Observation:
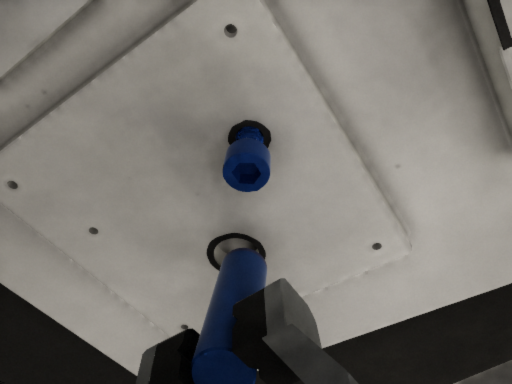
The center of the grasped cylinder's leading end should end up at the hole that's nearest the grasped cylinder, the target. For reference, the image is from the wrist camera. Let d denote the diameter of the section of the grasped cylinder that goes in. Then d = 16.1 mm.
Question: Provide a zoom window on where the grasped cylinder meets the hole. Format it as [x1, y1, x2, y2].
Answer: [90, 114, 360, 384]
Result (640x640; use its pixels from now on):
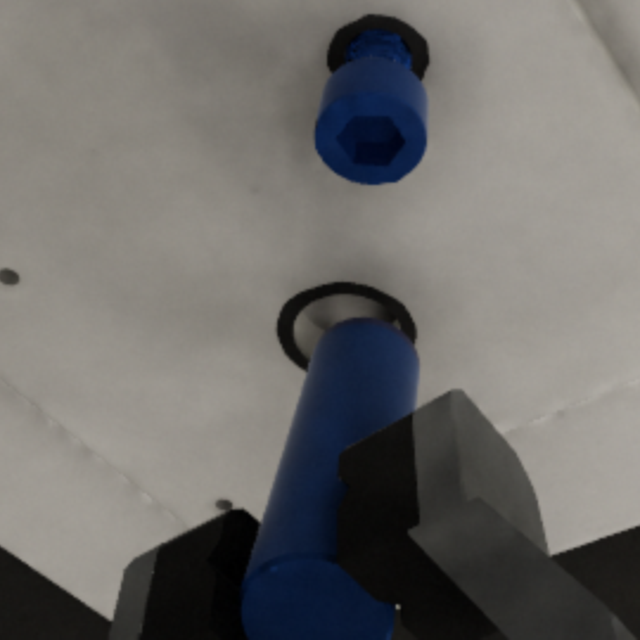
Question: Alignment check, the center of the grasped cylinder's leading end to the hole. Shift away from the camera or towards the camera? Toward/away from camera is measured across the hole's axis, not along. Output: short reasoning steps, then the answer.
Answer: Leading end at (366, 364), hole at (347, 334)
Gap along the axis ≈ 9.1 mm
Pushed straight in, it lands at (369, 320)
Its miss has a component of 15.8 px towards the camera
Scale that way ≈ 4.61 px/mm
Offset = 15.8 / 4.61 = 3.4 mm
Final answer: away
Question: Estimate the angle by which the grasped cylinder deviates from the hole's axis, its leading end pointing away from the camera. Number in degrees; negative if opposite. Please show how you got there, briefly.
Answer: If it were straight, the grasped cylinder would be seen about 46° from end-on
It's seen about 31° from end-on
Its back end leans 46 - 31 = 15° towards the camera, so its leading end points away from the camera
Final answer: +15
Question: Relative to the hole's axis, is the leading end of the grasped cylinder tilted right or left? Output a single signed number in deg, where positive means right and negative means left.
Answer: +4
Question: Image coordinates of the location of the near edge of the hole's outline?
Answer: (350, 294)
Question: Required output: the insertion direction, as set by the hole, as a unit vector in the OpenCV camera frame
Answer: [0.03, -0.59, 0.81]
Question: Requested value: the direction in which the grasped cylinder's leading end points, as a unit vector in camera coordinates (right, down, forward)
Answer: [0.08, -0.34, 0.94]
